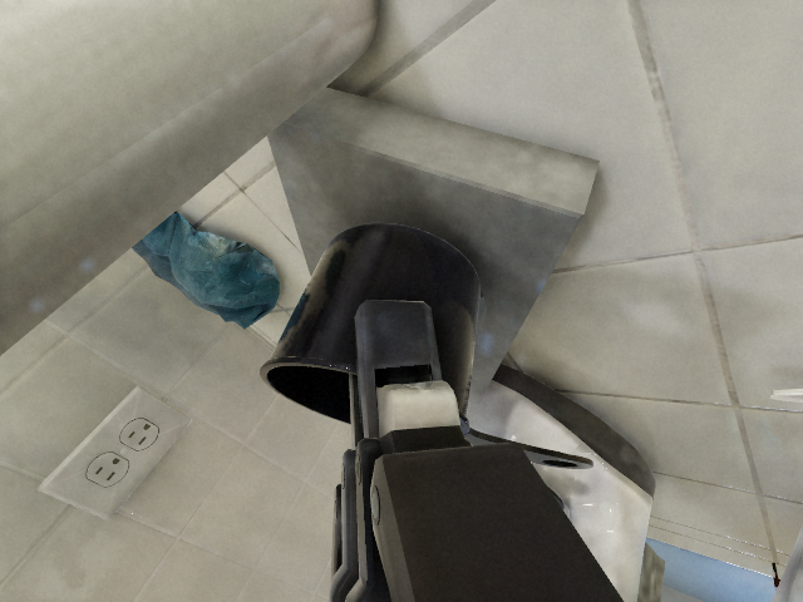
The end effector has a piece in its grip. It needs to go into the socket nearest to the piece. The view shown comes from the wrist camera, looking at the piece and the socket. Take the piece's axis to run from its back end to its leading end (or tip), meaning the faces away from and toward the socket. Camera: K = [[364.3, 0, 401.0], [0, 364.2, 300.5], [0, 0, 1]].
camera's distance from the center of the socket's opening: 18.6 cm

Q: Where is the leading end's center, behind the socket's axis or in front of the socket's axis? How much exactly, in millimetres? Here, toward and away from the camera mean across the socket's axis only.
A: in front, 20.6 mm
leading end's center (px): [402, 275]
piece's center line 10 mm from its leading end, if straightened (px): [392, 291]

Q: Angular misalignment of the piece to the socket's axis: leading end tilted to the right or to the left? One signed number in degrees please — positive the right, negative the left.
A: -13

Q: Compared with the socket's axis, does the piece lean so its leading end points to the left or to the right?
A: left
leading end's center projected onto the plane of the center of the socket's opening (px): [410, 261]
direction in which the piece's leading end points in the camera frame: [0.24, -0.83, 0.50]
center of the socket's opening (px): [411, 290]
